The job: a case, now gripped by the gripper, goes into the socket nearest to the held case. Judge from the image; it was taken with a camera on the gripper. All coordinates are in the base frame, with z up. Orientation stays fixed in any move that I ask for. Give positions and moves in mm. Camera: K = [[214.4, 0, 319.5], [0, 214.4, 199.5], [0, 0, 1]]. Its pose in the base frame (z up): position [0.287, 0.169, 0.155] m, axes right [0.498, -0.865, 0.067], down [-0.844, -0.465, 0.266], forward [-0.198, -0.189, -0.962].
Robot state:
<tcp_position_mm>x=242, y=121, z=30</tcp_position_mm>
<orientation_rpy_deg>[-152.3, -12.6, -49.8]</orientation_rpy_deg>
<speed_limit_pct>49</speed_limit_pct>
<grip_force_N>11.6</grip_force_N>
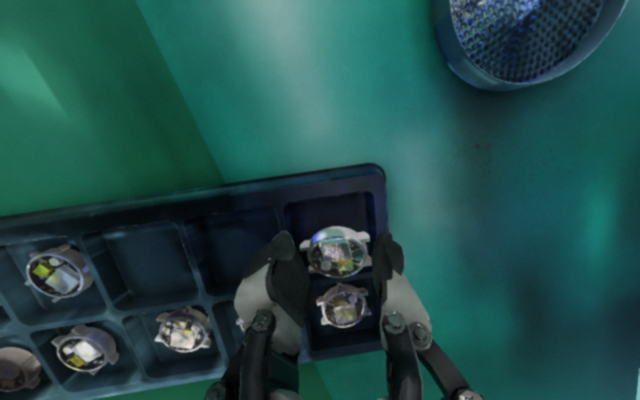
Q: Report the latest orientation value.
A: [-152.3, -12.6, -49.8]
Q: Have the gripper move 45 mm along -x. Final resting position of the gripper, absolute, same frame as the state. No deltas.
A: x=197, y=121, z=30
